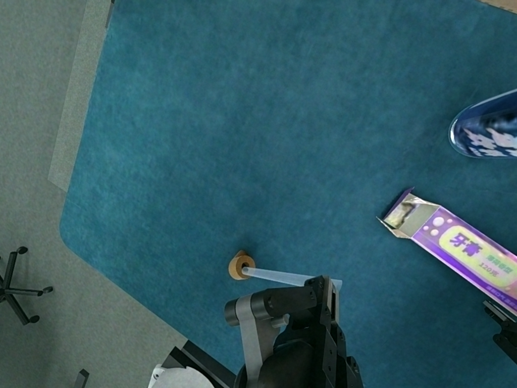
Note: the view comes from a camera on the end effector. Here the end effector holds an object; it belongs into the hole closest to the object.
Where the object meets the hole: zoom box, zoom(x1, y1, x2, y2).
zoom(190, 230, 290, 330)
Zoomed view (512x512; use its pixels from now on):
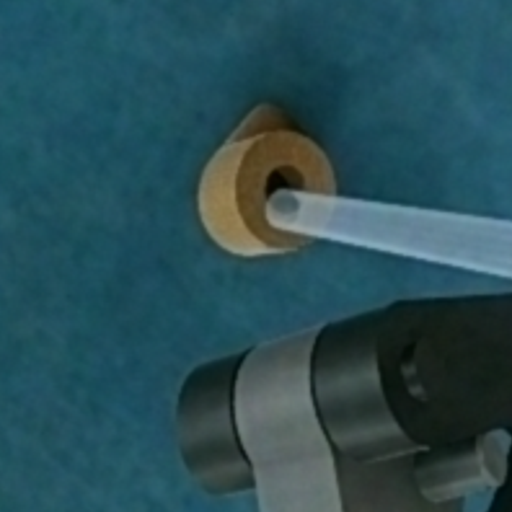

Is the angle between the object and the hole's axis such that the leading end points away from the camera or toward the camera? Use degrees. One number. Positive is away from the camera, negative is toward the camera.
3

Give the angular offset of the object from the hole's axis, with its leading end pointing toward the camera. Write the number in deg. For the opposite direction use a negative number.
-3

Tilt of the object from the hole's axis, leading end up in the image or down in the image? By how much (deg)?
Up, 8°

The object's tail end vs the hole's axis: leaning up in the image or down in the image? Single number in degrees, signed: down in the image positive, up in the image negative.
8

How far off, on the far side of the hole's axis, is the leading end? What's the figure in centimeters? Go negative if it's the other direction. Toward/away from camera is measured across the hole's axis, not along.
-0.74

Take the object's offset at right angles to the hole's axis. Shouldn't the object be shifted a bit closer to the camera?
No

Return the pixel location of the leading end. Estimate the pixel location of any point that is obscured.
(282, 208)

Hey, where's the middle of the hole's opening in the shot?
(286, 189)

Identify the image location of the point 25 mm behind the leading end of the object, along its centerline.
(320, 215)

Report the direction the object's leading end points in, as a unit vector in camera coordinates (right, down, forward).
[-0.47, 0.23, 0.85]

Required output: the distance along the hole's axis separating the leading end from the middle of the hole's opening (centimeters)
1.01 cm

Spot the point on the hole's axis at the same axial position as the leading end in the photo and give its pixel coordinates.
(301, 185)

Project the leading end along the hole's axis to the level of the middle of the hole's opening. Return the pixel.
(267, 211)
